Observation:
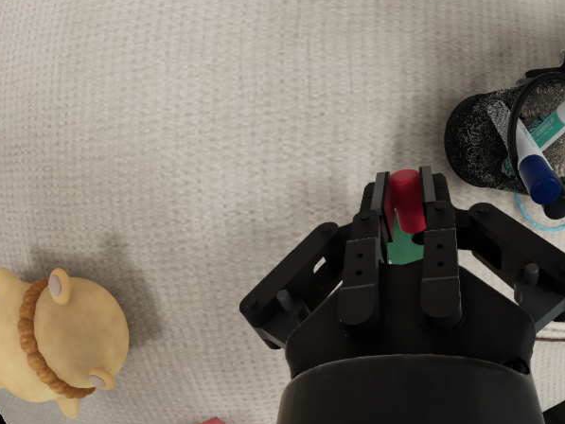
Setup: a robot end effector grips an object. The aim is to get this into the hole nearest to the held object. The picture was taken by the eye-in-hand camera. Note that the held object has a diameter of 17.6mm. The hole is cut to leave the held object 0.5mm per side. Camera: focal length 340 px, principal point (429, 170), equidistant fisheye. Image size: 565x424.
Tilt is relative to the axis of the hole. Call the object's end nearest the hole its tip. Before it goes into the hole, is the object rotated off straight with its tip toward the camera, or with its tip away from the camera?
It's rotated with its tip toward the camera.

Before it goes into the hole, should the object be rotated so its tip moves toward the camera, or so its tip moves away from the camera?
It should be rotated so its tip moves away from the camera.

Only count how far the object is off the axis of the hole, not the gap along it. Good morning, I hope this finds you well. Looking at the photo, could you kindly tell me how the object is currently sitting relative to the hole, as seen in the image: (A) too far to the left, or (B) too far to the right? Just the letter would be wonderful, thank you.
A

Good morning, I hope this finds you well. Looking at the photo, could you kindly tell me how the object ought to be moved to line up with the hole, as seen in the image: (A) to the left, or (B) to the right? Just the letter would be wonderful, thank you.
B
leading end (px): (414, 226)
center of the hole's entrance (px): (422, 231)
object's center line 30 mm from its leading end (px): (405, 182)
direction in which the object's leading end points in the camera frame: [0.14, 0.89, 0.43]
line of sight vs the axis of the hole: 20 deg
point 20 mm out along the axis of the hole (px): (419, 220)
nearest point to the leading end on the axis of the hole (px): (420, 224)
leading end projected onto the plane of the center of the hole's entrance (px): (416, 233)
